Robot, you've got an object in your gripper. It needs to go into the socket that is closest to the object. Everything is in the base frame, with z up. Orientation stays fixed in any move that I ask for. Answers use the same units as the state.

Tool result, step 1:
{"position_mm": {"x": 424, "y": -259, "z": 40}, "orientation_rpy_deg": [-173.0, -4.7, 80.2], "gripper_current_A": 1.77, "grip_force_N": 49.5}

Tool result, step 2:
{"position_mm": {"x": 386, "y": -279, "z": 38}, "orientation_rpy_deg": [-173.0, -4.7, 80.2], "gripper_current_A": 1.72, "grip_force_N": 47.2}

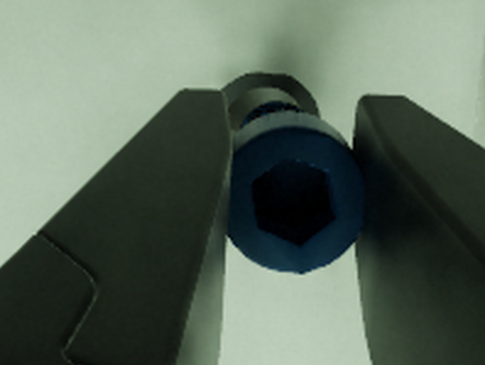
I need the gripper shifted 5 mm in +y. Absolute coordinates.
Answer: {"x": 386, "y": -274, "z": 38}

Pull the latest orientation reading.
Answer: [-173.0, -4.7, 80.2]
